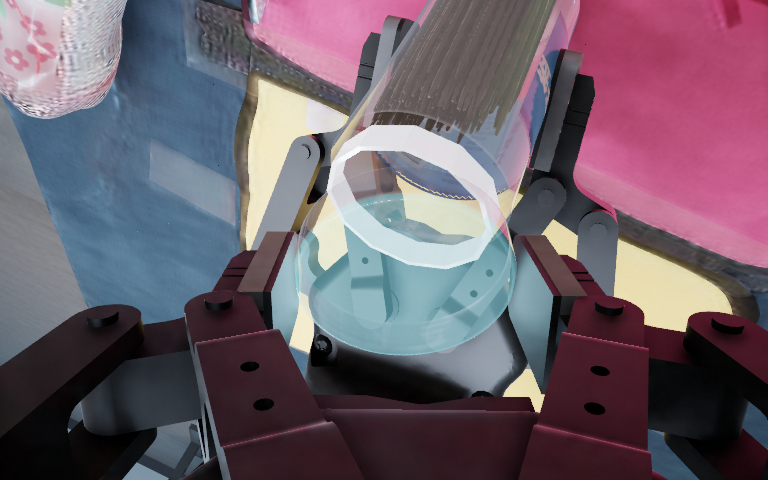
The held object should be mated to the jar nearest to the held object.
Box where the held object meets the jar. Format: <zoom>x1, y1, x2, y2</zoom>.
<zoom>290, 60, 630, 400</zoom>
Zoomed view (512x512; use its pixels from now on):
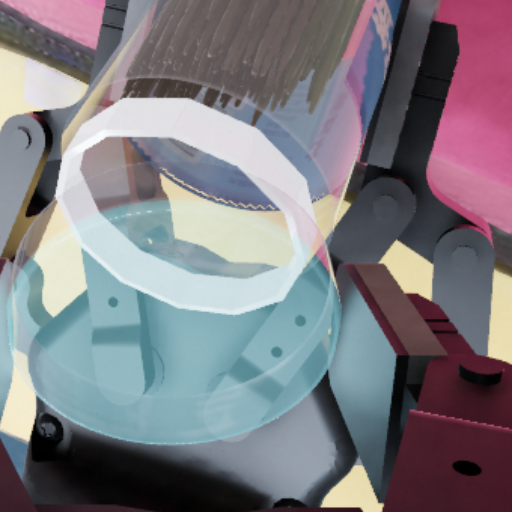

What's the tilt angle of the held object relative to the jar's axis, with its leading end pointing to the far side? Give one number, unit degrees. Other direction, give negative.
17

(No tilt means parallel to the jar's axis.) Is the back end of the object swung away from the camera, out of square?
No

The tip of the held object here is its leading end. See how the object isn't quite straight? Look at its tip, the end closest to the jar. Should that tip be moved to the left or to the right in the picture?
Right

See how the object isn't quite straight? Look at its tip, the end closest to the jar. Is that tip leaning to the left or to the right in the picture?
Left

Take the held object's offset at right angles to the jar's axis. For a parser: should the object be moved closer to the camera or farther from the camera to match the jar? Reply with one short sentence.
It should be moved farther from the camera.

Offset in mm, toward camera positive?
2.4 mm

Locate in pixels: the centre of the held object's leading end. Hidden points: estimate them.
(171, 290)

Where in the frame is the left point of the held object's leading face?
(17, 249)

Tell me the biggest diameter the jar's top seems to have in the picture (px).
261 px

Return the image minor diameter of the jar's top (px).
162 px

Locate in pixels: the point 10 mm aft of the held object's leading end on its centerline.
(172, 331)

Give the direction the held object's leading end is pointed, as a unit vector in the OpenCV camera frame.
[0.01, -0.65, 0.76]

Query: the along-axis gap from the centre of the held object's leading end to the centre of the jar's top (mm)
14.0 mm

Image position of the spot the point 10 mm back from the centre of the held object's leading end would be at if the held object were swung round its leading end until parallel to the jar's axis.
(150, 335)
